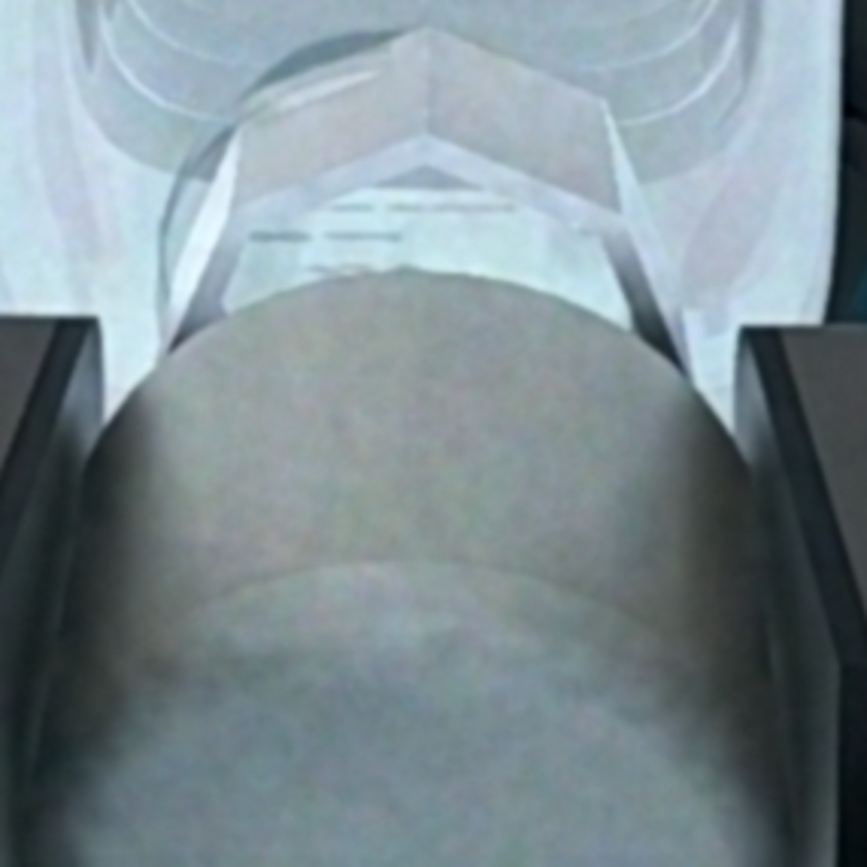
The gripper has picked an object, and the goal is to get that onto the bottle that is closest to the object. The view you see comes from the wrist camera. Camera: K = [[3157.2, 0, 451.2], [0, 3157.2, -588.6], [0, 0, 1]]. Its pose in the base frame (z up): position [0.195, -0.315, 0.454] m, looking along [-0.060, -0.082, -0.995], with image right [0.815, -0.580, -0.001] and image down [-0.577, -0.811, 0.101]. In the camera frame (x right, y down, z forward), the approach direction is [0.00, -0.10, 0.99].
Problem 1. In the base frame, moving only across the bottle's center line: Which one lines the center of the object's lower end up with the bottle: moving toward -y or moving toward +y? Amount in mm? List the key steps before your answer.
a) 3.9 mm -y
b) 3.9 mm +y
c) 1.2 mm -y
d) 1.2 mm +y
Move to the right ≈ 0.1 mm, along [0.80, -0.60, 0.00]
Move further from the camera ≈ -5.0 mm, along [-0.60, -0.80, 0.00]
y: 0.1 × -0.6 + -5.0 × -0.8 = 3.9 mm
Answer: b
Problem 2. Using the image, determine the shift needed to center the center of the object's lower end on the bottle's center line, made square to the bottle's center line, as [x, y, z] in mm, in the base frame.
[3.1, 4.0, 0.0]
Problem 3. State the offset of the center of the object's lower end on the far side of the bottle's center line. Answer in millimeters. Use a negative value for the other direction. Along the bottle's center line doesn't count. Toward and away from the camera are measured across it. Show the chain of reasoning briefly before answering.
Leading end at (417, 566), bottle at (422, 403)
Gap along the axis ≈ 6.5 mm
Pushed straight on, it lands at (418, 503)
Its miss has a component of 99.8 px further from the camera
Scale that way ≈ 19.96 px/mm
Offset = 99.8 / 19.96 = 5.0 mm
Answer: 5.0
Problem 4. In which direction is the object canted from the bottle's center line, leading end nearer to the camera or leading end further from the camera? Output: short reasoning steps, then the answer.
If it were straight, the object would be seen about 26° from end-on
It's seen about 39° from end-on
Its back end leans 39 - 26 = 13° further from the camera, so its leading end points nearer to the camera
Answer: nearer
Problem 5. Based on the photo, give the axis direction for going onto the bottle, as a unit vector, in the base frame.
[0.00, 0.00, -1.00]
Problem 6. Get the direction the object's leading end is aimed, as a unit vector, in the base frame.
[0.14, 0.18, -0.97]
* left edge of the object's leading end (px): (66, 557)
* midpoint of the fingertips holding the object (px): (415, 575)
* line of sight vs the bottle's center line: 23 degrees
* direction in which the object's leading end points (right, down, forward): [0.01, -0.33, 0.94]
